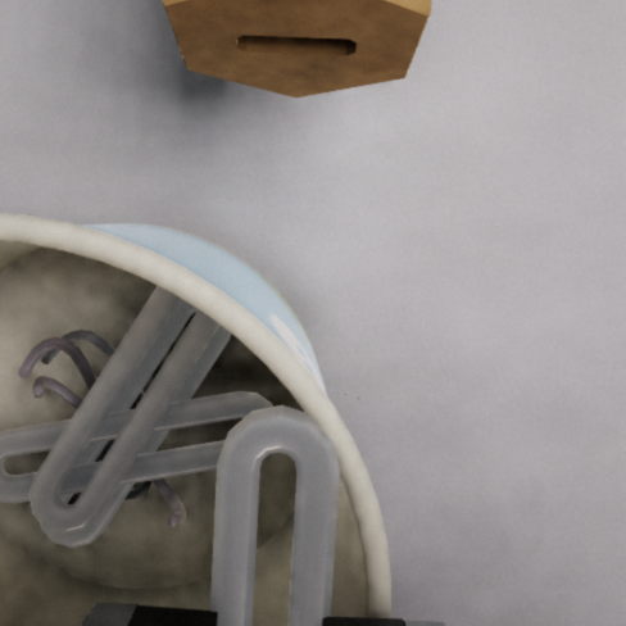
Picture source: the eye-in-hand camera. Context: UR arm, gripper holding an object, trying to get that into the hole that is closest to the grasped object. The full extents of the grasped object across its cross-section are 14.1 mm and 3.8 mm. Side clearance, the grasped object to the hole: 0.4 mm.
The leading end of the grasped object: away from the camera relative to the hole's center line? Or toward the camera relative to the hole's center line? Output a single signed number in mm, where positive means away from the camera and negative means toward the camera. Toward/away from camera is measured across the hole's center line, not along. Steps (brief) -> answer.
Leading end at (281,407), hole at (296,45)
Gap along the axis ≈ 44.3 mm
Pushed straight in, it lands at (296,38)
Its miss has a component of 7.5 px toward the camera
Scale that way ≈ 3.75 px/mm
Offset = 7.5 / 3.75 = 2.0 mm
So: -2.0
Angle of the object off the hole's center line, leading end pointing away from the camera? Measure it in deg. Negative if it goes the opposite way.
-11
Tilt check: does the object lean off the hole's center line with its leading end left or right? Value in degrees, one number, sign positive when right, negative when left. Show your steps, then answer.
Leading end at (281,407)
20 mm back along its center line: (272,573)
If it were straight, that would be at (275,587)
The difference has a component of 2.9 px left
At about 8.68 px/mm, that's 2.9 / 8.68 = 0.3 mm
Its rear end leans asin(0.3 / 20) = 1° that way, so its leading end points right
So: 1
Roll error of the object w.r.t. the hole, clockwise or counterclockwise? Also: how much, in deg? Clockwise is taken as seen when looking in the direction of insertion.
Counterclockwise, 1 degree
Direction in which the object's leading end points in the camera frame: [0.06, -0.99, -0.10]
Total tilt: 11 degrees
